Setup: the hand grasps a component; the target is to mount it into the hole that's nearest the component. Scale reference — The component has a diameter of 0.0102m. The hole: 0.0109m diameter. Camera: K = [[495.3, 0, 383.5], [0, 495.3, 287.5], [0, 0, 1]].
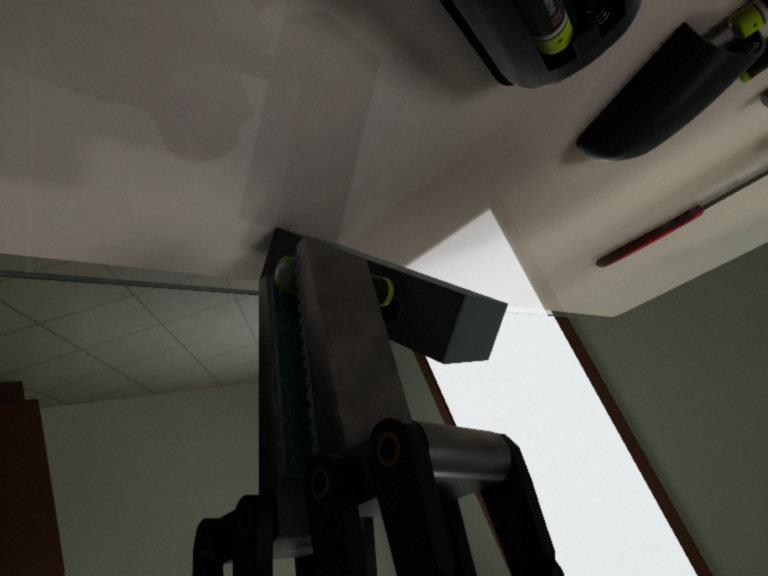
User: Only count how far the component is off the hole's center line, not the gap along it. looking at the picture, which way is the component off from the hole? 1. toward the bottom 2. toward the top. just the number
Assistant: 2

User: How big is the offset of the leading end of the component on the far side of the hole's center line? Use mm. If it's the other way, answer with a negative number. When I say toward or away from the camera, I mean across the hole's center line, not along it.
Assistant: 0.0

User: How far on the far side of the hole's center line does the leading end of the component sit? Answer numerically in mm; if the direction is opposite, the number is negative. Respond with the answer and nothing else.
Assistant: 0.0

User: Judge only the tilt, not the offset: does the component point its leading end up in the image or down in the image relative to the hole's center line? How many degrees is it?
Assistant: down, 1°

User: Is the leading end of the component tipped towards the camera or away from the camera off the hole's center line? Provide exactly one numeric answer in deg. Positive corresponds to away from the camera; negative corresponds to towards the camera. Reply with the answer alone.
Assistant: -12
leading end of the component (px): (384, 292)
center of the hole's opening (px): (386, 309)
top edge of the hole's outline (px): (388, 294)
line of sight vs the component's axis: 44°
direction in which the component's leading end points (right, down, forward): [0.69, 0.13, 0.72]
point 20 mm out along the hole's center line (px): (354, 306)
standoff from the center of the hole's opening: 3.3 mm
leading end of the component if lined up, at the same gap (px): (381, 308)
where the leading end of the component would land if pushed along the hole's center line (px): (388, 293)
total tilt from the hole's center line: 12°
